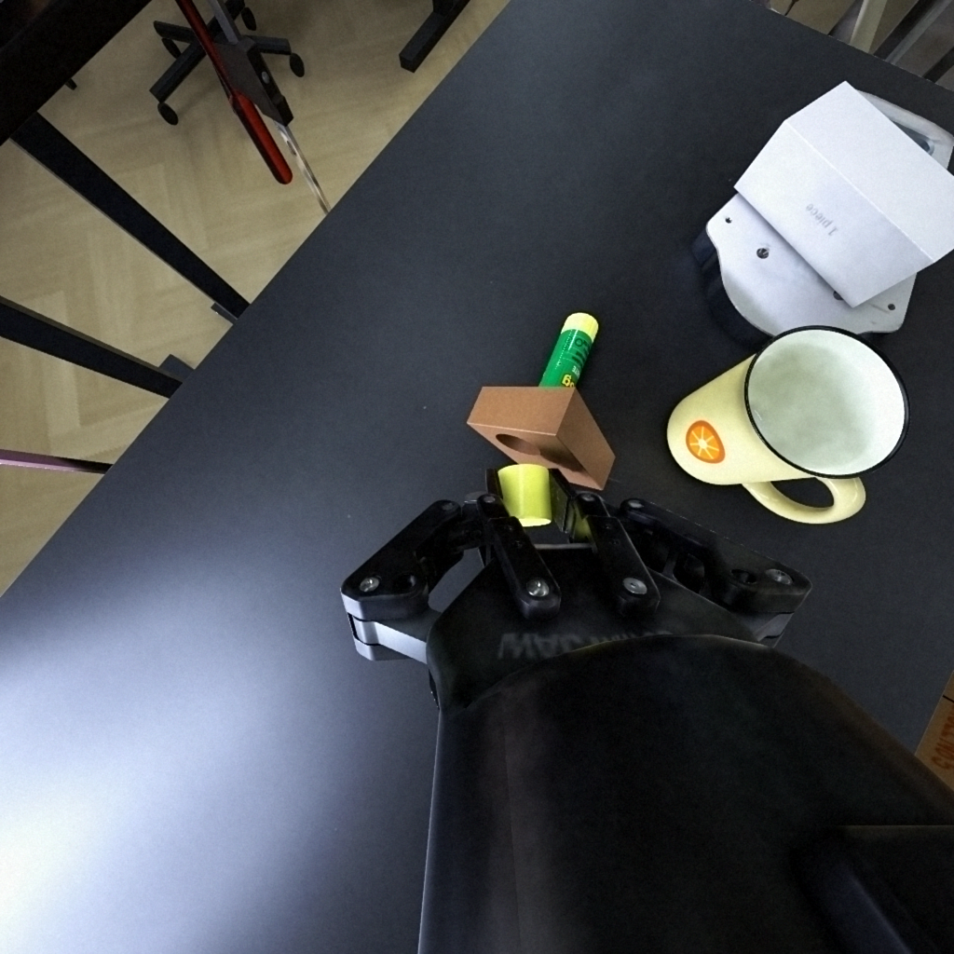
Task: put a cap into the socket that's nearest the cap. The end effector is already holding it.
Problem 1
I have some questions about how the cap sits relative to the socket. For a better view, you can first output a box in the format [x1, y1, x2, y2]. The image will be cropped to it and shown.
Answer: [450, 390, 620, 560]
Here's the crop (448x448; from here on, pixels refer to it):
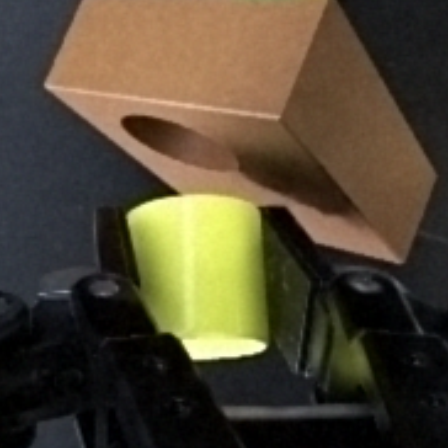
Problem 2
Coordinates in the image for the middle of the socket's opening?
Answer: (178, 144)
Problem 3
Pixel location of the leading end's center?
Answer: (191, 218)
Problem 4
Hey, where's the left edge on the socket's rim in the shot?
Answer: (120, 121)
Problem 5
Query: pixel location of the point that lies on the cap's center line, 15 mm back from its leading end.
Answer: (194, 282)
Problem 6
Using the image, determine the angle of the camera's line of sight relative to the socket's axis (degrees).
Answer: 74
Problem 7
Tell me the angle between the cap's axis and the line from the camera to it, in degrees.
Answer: 71
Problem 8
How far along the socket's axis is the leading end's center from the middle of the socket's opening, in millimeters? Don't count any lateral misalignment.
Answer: 19.0 mm
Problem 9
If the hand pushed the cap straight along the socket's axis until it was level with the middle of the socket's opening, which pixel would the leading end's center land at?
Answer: (222, 142)
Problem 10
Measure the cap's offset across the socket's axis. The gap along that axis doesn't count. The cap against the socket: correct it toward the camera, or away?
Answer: away
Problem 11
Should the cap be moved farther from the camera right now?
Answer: Yes
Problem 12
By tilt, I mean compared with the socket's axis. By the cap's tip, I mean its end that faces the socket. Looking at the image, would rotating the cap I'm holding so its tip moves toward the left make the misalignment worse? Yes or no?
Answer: Yes
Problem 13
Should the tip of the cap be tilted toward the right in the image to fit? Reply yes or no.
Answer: yes
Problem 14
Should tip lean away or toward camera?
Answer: toward
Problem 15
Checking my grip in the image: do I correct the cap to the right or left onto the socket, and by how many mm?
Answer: Left, 9.6 mm
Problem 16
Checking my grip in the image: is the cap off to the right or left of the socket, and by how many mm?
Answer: Right, 9.6 mm
